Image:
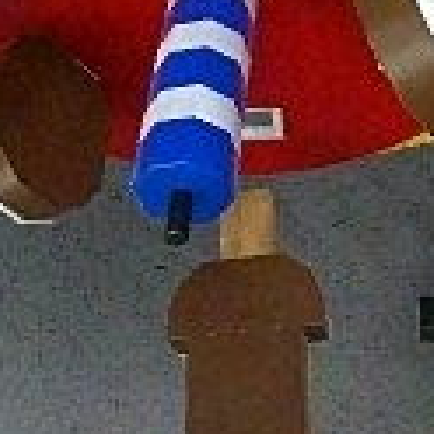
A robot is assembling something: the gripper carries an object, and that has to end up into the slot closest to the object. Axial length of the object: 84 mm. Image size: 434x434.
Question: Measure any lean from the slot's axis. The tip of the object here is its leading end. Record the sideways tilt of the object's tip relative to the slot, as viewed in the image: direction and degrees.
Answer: Left, 4°
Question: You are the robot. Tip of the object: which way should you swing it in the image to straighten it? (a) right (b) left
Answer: a
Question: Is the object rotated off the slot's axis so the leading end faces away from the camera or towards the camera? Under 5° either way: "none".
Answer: towards
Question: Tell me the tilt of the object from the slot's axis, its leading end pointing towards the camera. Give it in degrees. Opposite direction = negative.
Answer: 7
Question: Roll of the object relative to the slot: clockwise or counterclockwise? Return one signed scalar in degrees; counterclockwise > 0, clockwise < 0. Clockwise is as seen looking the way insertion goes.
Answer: 7
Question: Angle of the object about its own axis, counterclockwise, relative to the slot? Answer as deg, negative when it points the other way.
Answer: 7
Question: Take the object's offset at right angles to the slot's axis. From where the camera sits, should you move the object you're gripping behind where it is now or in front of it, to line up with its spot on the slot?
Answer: In front
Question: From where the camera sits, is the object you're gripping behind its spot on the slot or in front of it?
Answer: Behind
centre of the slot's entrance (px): [244, 124]
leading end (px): [248, 191]
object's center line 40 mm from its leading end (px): [248, 397]
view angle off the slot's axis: 45°
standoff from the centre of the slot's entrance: 15.0 mm
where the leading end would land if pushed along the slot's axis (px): [253, 133]
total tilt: 8°
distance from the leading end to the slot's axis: 2.8 mm
